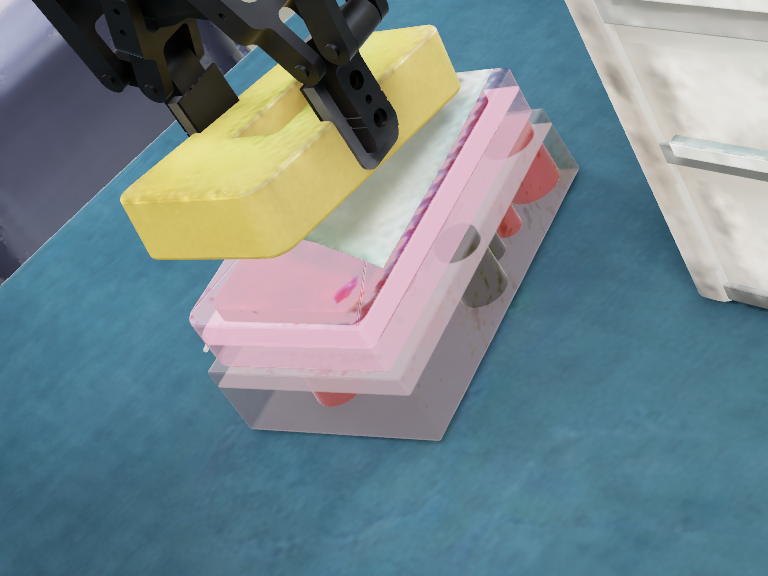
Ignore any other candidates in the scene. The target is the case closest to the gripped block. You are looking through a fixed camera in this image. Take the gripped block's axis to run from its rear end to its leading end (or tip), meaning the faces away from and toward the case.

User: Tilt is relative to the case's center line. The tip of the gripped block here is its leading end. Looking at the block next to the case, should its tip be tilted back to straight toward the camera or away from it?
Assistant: Its tip should be tilted back away from the camera.
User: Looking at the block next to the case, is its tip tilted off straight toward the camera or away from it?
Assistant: Its tip is tilted off toward the camera.
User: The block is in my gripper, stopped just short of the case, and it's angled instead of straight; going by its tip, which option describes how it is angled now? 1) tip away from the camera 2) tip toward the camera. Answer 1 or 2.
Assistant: 2
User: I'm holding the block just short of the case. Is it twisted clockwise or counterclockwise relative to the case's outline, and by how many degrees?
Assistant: Clockwise, 5 degrees.
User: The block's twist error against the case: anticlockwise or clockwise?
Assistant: The twist error is clockwise.
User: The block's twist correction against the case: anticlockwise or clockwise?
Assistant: The twist correction is anticlockwise.
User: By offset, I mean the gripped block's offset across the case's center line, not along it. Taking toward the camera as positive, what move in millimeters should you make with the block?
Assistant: 3 mm
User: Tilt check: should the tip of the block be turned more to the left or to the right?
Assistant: right
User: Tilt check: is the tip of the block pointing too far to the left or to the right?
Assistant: left
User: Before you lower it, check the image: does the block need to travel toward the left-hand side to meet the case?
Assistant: No
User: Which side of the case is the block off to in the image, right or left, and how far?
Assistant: Left, 7 mm
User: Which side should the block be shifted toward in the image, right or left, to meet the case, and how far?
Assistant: Right, 7 mm
